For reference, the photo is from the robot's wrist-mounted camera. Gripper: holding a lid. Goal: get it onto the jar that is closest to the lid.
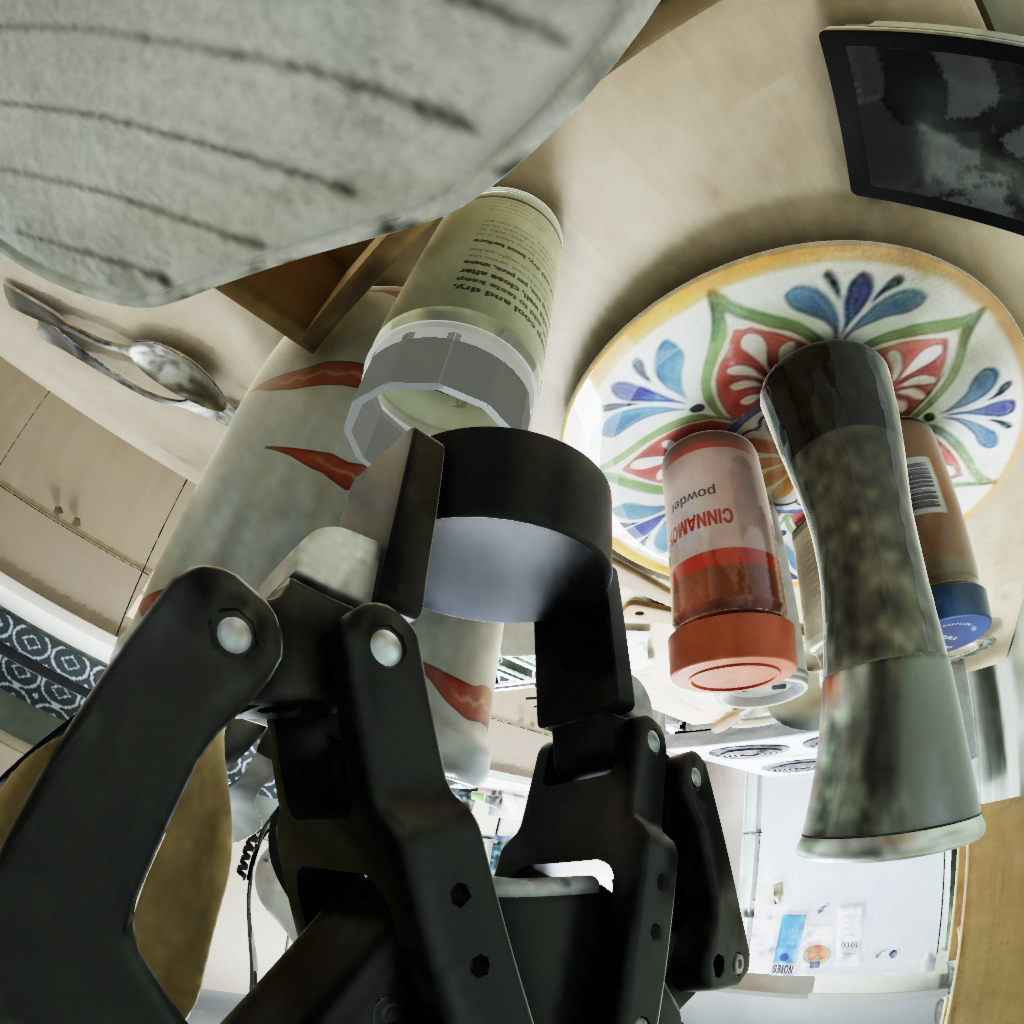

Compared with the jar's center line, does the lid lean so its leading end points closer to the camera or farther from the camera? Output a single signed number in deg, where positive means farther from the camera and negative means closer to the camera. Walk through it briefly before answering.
If it were straight, the lid would be seen about 56° from end-on
It's seen about 55° from end-on
Its rear end leans 56 - 55 = 1° closer to the camera, so its leading end points farther from the camera
So: 1
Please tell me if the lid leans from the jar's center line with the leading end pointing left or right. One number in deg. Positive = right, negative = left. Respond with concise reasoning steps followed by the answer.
Leading end at (497, 500)
20 mm back along its center line: (490, 581)
If it were straight, that would be at (482, 580)
The difference has a component of 7.0 px right
At about 4.9 px/mm, that's 7.0 / 4.9 = 1.4 mm
Its rear end leans asin(1.4 / 20) = 4° that way, so its leading end points left
So: -4
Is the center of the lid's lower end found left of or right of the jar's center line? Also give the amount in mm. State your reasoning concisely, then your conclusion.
Leading end at (497, 500), jar at (431, 449)
Gap along the axis ≈ 11.4 mm
Pushed straight on, it lands at (505, 460)
Its miss has a component of 74.8 px right
Scale that way ≈ 4.23 px/mm
Offset = 74.8 / 4.23 = 17.7 mm
So: 17.7 mm right
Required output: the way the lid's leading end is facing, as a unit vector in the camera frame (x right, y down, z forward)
[0.07, -0.83, 0.56]
